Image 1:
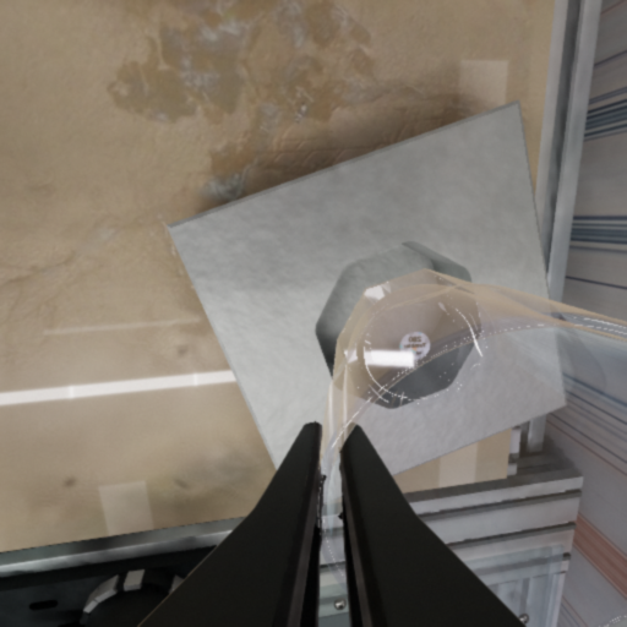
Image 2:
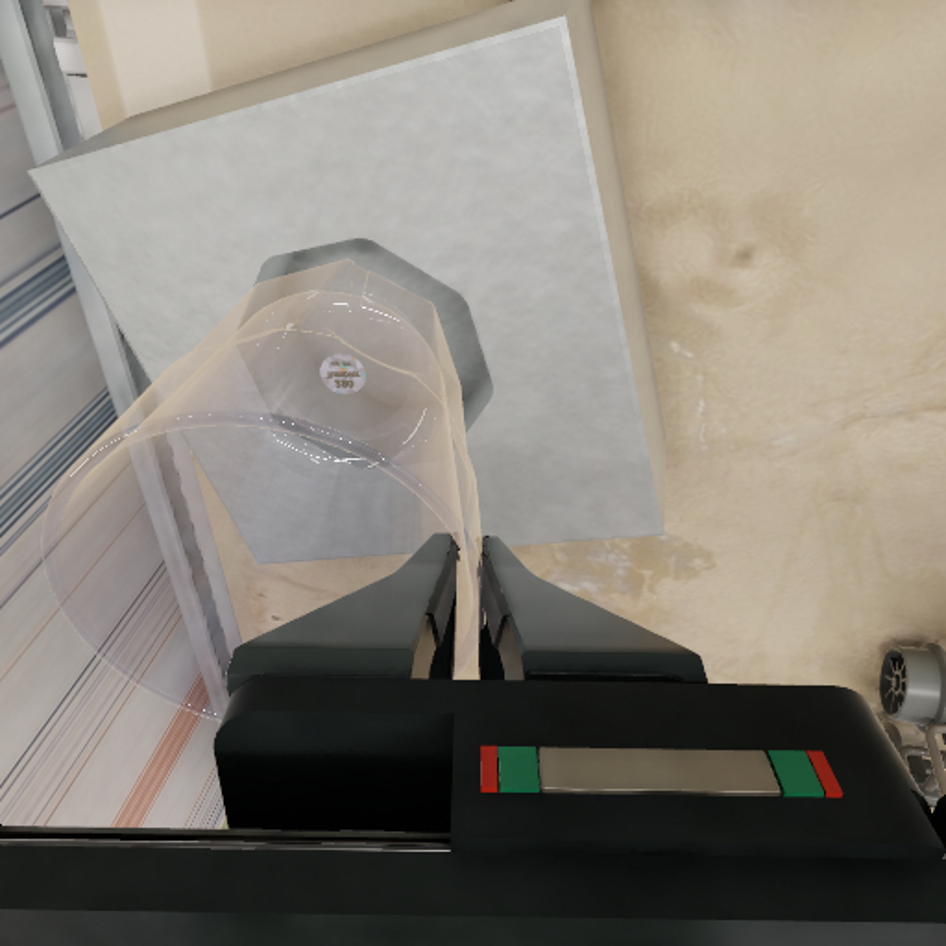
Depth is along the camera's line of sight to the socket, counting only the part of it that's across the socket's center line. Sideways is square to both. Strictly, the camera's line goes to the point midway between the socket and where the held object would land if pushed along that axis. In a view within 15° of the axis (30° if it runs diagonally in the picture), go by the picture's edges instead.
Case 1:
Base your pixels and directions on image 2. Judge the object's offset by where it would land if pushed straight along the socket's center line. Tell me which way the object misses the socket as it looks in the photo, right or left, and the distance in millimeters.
Left, 3.7 millimeters

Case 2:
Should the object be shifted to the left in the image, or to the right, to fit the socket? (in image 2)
It should be shifted to the right.

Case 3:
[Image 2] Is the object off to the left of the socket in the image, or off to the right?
It's off to the left.

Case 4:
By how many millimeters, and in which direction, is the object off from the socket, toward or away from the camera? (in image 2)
2.0 mm toward the camera

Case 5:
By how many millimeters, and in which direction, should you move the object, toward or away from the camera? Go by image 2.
2.0 mm away from the camera

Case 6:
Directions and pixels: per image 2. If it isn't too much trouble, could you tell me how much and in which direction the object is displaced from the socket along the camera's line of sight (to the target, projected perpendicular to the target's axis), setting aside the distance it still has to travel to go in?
2.0 mm toward the camera

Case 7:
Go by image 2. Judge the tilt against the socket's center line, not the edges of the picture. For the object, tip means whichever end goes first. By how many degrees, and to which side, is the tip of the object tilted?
7° to the left

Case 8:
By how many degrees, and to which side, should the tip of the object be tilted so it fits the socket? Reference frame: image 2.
7° to the right

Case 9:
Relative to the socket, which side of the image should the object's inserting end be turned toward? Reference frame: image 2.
Right

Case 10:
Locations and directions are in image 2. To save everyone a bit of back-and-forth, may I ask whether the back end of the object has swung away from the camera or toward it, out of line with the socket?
Toward
